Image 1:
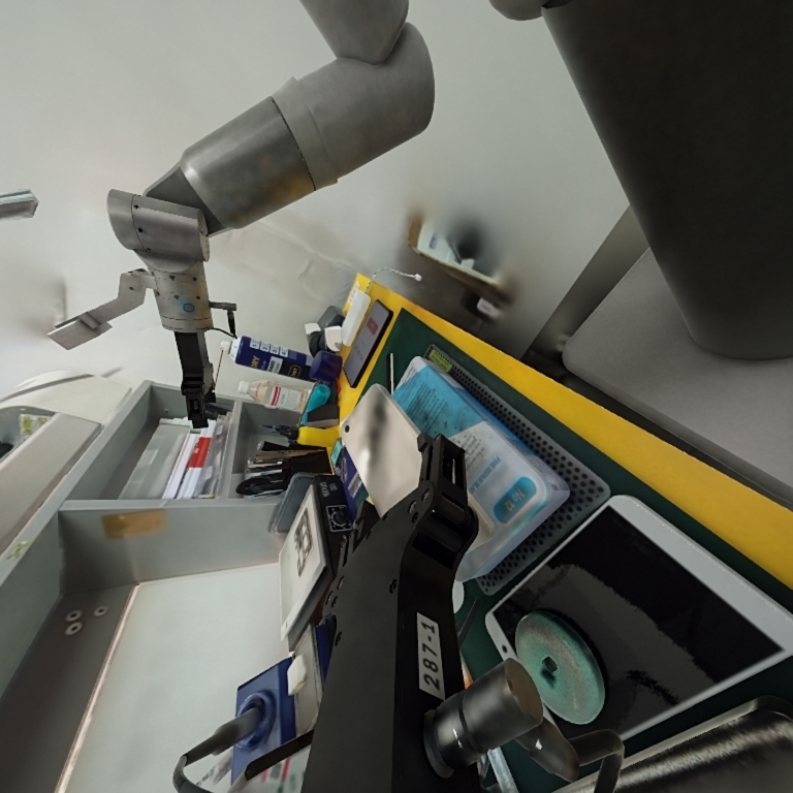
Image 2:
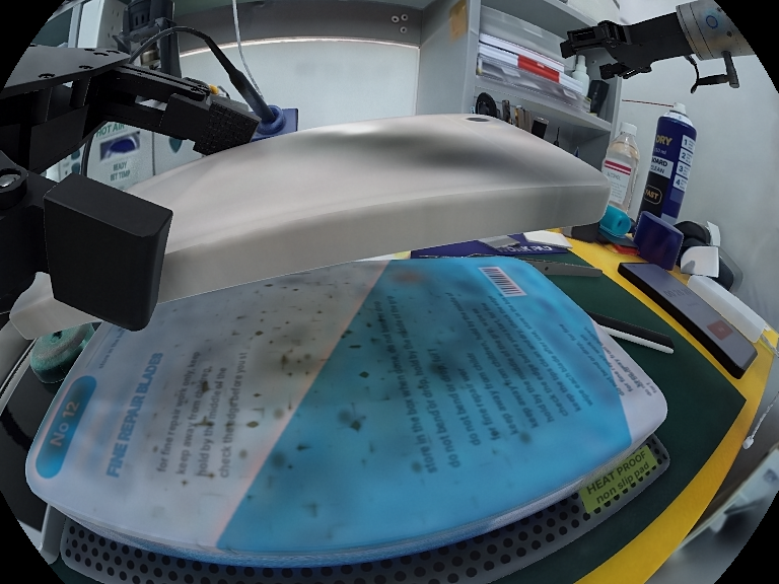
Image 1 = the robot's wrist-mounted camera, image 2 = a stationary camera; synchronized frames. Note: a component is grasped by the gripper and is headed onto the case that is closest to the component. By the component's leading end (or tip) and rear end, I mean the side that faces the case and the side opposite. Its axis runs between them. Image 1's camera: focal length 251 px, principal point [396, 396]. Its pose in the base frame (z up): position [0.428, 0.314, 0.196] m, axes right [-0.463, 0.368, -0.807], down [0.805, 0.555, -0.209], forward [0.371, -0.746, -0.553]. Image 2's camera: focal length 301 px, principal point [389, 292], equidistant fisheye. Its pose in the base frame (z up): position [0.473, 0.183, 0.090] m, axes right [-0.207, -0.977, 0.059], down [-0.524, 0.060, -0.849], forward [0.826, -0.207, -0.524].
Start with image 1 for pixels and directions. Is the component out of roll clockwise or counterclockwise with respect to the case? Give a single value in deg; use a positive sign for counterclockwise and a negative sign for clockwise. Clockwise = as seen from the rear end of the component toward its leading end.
0
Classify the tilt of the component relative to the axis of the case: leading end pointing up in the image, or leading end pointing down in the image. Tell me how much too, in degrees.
down, 1°
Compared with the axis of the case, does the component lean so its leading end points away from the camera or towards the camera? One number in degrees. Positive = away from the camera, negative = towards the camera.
+14
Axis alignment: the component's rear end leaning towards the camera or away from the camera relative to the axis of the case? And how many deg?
towards, 14°
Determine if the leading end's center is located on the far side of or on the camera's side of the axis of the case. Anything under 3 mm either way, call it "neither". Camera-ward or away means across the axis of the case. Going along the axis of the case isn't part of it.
camera's side
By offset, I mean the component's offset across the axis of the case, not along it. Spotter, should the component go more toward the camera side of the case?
No
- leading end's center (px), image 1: [400, 467]
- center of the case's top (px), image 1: [431, 445]
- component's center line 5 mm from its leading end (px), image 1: [396, 466]
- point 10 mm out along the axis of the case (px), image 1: [422, 444]
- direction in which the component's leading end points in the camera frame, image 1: [0.64, 0.25, 0.72]
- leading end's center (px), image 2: [261, 200]
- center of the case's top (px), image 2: [341, 345]
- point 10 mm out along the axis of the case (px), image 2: [340, 315]
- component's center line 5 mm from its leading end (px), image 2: [256, 182]
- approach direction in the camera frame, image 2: [-0.06, 0.85, 0.52]
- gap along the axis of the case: 37 mm
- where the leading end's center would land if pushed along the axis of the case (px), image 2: [278, 323]
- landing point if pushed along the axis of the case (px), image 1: [434, 469]
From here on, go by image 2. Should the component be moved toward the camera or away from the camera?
toward the camera
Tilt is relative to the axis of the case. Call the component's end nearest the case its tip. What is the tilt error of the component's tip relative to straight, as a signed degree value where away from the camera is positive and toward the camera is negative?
+9°
